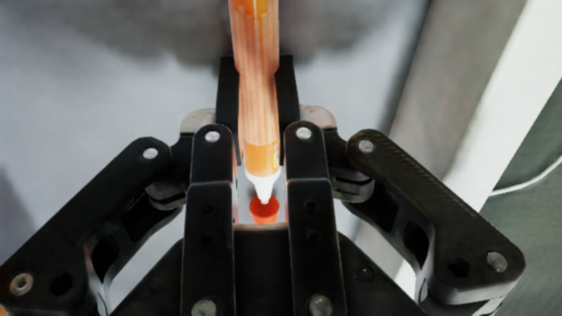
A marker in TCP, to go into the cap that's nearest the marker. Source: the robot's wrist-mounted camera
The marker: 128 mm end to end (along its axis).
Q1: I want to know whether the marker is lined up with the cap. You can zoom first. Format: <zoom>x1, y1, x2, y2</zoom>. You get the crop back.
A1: <zoom>230, 140, 330, 240</zoom>
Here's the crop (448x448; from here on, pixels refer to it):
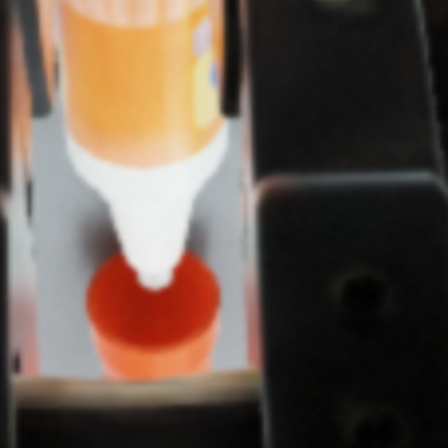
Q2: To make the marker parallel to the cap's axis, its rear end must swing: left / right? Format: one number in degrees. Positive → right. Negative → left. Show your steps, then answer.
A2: Leading end at (155, 279)
30 mm back along its center line: (144, 95)
If it were straight, that would be at (143, 95)
The difference has a component of 1.8 px right
At about 10.29 px/mm, that's 1.8 / 10.29 = 0.2 mm
Its rear end leans asin(0.2 / 30) = 0° that way
=> 0
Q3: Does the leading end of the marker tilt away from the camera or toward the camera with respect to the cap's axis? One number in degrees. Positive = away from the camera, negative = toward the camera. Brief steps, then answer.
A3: If it were straight, the marker would be seen about 37° from end-on
It's seen about 36° from end-on
Its rear end leans 37 - 36 = 1° toward the camera, so its leading end points away from the camera
=> 1
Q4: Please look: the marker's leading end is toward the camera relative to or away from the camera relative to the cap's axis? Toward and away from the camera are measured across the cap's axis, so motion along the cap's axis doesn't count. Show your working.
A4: Leading end at (155, 279), cap at (153, 297)
Gap along the axis ≈ 0.6 mm
Pushed straight in, it lands at (155, 283)
Its miss has a component of 13.9 px away from the camera
Scale that way ≈ 7.53 px/mm
Offset = 13.9 / 7.53 = 1.8 mm
=> Away
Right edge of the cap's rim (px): (212, 293)
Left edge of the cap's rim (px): (93, 301)
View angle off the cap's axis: 36°
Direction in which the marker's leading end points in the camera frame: [0.01, 0.66, 0.75]
